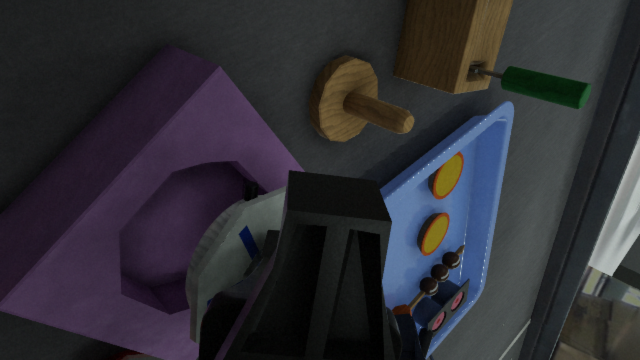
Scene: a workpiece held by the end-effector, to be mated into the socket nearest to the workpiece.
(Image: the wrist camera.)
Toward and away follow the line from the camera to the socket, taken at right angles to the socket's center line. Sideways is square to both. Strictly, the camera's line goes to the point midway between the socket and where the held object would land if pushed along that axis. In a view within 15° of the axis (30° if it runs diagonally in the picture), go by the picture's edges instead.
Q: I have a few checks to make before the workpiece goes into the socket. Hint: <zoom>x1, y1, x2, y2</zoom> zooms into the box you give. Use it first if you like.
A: <zoom>90, 20, 390, 320</zoom>
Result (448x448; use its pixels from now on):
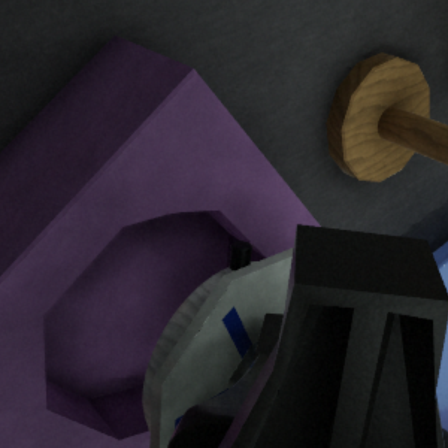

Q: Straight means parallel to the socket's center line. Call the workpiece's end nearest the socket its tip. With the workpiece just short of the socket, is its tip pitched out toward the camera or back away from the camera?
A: Out toward the camera

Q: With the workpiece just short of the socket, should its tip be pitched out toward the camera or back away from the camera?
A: Back away from the camera

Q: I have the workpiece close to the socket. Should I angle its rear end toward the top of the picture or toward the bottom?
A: Bottom

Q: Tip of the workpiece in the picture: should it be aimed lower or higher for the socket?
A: higher

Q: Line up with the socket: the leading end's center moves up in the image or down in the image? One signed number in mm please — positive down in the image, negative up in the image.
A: 5.4

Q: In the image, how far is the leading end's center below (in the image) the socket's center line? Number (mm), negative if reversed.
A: -5.4

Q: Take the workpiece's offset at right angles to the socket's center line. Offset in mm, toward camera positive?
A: -6.9 mm

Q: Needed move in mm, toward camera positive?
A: 6.9 mm
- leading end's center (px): (221, 353)
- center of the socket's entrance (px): (168, 327)
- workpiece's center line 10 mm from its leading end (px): (245, 367)
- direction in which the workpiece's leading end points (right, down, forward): [-0.80, -0.34, 0.49]
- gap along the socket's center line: 18.4 mm
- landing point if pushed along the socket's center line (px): (191, 325)
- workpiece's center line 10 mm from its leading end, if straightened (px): (240, 369)
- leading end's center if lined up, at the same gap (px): (198, 356)
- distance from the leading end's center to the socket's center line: 8.8 mm
